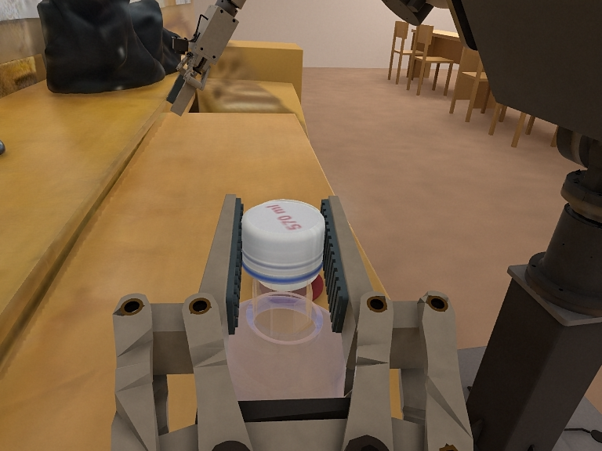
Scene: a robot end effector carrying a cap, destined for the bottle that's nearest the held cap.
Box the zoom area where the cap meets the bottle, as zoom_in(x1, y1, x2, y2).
zoom_in(220, 190, 420, 390)
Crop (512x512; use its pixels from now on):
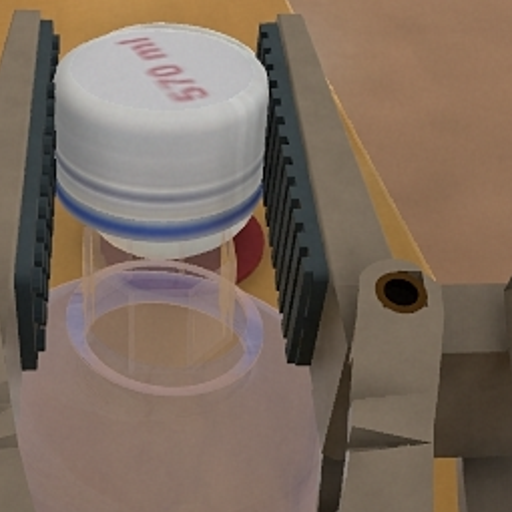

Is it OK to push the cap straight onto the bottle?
No. Tilt the cap's upper end 3 deg toward the viewer, pivoting on its leading end. Shift the cap 5.0 mm away from the viewer. Then push it straight on.

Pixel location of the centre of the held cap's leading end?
[159, 182]

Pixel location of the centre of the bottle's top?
[158, 244]

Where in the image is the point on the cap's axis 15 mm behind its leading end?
[161, 101]

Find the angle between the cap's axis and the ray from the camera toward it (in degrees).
58 deg

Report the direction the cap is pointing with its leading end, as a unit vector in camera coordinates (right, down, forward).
[-0.04, 0.89, 0.45]

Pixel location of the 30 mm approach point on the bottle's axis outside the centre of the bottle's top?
[159, 96]

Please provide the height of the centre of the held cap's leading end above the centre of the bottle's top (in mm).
16.6 mm

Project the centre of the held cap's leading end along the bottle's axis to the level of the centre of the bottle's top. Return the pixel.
[158, 263]

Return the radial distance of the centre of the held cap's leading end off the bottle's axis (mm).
5.0 mm
